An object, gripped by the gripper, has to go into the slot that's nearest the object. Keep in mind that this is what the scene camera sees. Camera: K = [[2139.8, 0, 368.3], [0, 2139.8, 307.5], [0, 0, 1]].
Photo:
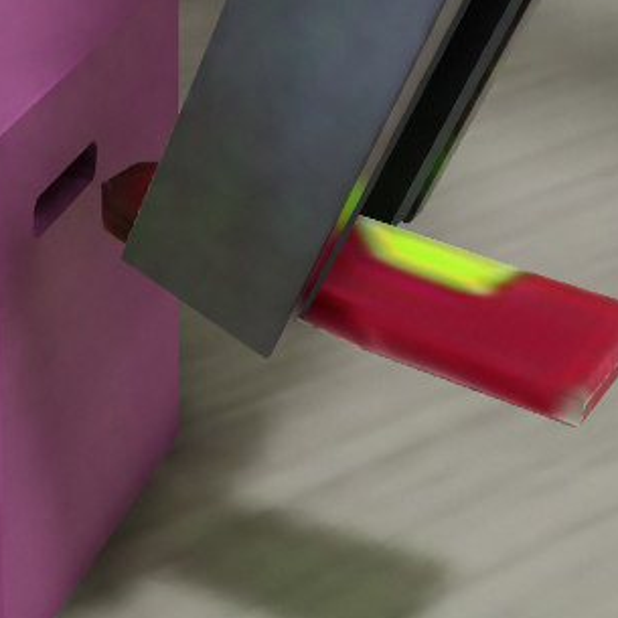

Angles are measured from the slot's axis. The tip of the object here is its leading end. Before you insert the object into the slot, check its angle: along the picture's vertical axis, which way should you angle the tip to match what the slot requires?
Down
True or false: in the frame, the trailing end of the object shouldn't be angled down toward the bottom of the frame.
True
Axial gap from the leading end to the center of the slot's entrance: 6 mm
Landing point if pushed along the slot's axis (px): (65, 177)
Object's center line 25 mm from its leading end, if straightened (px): (294, 214)
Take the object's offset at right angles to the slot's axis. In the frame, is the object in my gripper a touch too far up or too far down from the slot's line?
up
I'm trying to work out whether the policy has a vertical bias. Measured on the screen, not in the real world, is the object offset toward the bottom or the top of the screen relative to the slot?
Top
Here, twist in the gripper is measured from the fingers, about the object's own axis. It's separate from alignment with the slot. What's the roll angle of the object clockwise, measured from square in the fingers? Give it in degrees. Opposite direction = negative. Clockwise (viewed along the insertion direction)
-2
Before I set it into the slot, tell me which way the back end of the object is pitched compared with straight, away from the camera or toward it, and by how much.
Toward the camera by 6°
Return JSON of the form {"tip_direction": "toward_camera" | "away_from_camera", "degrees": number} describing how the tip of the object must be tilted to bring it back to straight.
{"tip_direction": "toward_camera", "degrees": 6}
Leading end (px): (111, 185)
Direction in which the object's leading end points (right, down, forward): [-0.89, -0.32, 0.31]
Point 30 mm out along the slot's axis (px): (284, 224)
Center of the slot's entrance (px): (65, 188)
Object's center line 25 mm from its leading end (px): (280, 245)
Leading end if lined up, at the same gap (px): (111, 196)
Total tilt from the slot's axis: 11 degrees
